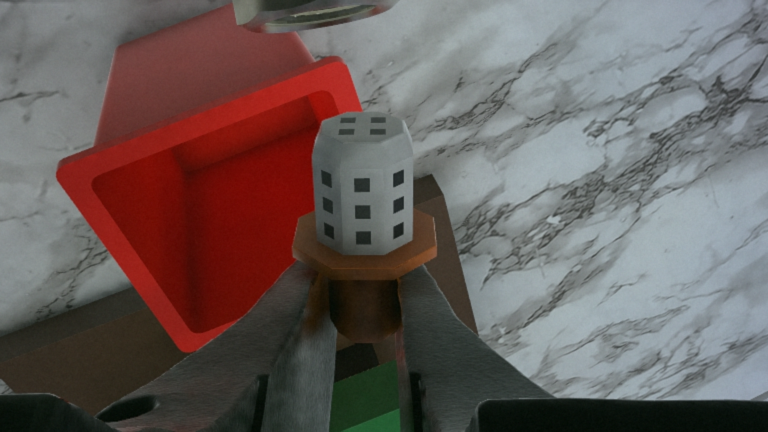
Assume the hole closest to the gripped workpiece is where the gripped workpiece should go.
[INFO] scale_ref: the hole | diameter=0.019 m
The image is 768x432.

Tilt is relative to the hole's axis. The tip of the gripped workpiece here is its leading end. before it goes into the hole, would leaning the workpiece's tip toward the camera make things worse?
yes
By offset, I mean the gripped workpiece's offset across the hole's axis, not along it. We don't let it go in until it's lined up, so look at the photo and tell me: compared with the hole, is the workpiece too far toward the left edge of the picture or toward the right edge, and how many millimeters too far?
Toward the right edge, 4 mm
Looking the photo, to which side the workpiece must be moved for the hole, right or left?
Left
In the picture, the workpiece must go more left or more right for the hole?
More left
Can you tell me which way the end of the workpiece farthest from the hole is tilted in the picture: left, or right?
Left
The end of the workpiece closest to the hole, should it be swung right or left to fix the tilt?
It should be swung left.
